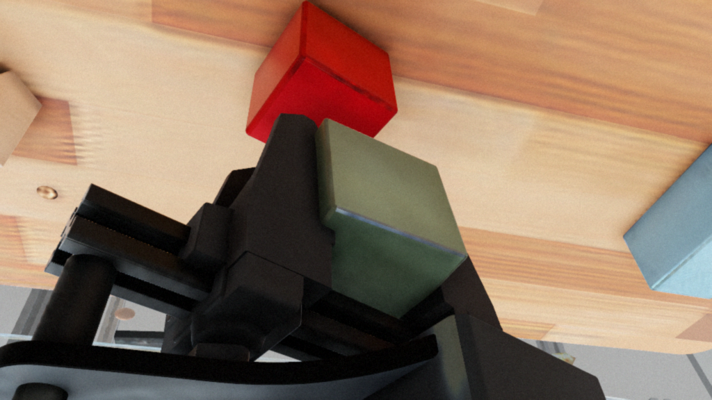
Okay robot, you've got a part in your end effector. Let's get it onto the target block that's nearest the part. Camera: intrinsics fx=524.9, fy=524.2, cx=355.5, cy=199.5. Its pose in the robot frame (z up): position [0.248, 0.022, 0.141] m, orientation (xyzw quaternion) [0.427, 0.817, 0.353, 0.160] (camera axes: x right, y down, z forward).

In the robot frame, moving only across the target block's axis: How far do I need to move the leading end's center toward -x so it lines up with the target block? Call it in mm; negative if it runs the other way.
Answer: -4

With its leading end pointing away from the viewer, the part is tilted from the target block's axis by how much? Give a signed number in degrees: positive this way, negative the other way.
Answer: 5.0

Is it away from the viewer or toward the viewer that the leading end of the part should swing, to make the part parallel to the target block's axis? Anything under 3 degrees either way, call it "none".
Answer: Toward

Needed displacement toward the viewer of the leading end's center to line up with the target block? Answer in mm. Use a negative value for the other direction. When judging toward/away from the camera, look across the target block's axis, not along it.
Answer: 0

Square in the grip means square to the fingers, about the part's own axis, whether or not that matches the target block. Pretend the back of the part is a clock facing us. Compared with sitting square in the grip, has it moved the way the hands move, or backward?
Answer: It has moved backward, 9.1°.

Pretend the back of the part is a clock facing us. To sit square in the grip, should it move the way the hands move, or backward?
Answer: It should move the way the hands move, 9.1°.

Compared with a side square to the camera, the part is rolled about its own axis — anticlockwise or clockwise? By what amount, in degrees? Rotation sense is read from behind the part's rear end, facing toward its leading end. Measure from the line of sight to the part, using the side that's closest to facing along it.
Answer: 35.4 degrees clockwise

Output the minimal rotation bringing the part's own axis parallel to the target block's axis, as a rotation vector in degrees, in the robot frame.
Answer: [-1, 6, 0]

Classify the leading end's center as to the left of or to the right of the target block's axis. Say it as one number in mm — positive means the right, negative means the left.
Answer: 7

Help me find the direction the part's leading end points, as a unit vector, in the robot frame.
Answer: [0.10, 0.01, -1.00]

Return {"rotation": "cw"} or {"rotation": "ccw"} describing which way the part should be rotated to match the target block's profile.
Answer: {"rotation": "cw"}

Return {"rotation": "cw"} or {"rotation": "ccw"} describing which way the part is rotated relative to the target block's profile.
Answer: {"rotation": "ccw"}

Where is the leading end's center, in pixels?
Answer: (350, 188)

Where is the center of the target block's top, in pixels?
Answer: (320, 123)

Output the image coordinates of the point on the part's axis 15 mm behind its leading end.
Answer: (356, 234)

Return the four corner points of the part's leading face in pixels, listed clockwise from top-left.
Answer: (324, 115), (438, 165), (372, 247), (266, 210)

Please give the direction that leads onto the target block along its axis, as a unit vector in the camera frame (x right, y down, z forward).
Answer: [-0.04, -0.71, 0.70]

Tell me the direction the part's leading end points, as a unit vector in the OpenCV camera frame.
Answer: [-0.09, -0.65, 0.76]

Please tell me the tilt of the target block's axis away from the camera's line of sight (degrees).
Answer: 37.3

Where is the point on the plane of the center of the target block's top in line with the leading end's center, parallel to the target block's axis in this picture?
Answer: (347, 123)

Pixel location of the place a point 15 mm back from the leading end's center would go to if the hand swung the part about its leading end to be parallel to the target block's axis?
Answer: (353, 238)
